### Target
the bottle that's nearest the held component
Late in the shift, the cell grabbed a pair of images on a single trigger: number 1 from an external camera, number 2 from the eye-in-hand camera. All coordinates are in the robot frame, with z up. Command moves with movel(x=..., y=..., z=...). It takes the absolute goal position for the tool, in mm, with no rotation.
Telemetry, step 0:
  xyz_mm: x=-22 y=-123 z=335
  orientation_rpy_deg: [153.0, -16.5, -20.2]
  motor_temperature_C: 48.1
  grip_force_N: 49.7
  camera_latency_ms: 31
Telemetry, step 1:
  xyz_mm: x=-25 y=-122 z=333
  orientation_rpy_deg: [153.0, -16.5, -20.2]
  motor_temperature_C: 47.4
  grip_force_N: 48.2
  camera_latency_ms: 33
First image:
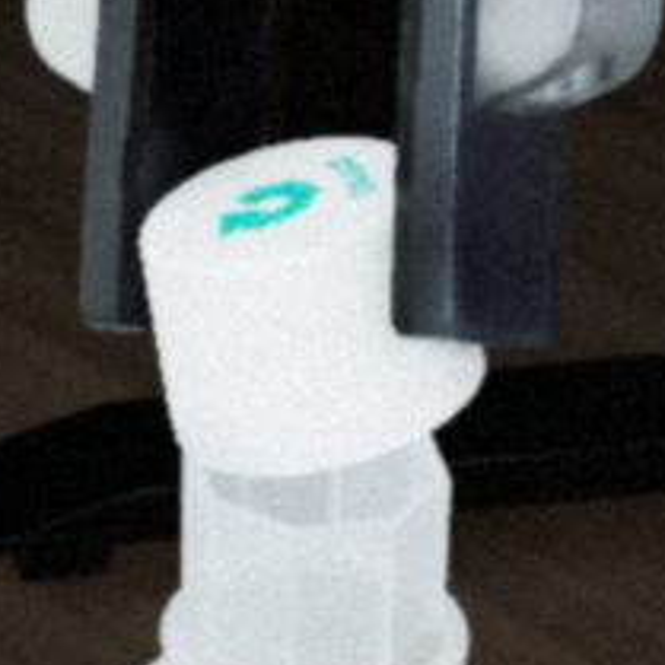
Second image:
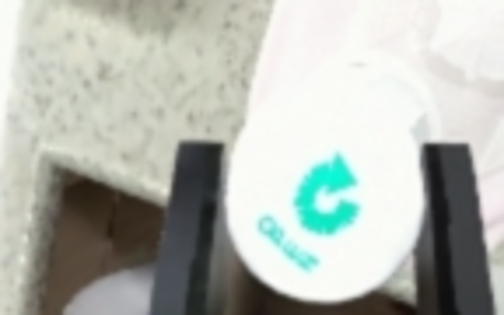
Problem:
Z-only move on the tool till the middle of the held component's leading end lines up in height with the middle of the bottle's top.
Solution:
movel(x=-25, y=-122, z=327)
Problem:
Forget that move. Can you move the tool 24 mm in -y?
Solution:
movel(x=-25, y=-146, z=333)
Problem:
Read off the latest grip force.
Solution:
48.2 N
